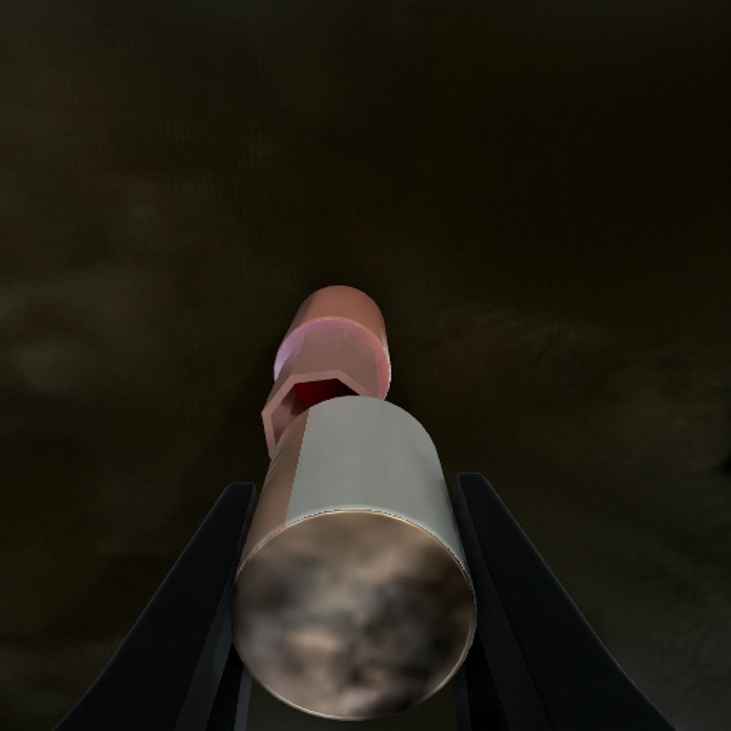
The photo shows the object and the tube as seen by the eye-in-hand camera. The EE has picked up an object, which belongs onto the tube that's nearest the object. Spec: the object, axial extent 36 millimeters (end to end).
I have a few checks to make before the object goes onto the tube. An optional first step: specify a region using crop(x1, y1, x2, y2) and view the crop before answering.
crop(160, 280, 570, 690)
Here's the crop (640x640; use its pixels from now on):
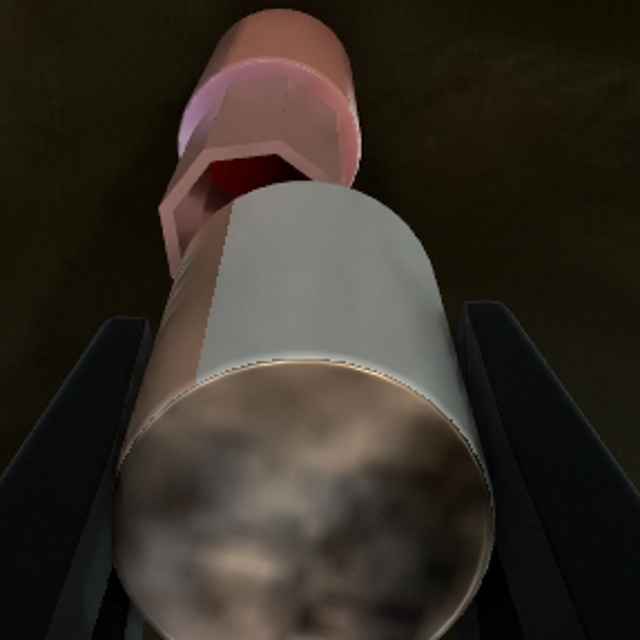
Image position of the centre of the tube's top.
(255, 231)
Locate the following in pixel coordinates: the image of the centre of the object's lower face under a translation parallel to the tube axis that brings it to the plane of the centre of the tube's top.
(306, 267)
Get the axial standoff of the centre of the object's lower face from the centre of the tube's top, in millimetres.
9 mm
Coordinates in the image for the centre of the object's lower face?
(305, 303)
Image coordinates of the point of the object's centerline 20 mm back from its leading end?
(303, 409)
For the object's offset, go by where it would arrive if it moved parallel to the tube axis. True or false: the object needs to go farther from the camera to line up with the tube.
False
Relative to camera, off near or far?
Far
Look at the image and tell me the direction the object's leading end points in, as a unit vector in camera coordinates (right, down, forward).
[-0.01, -0.27, 0.96]
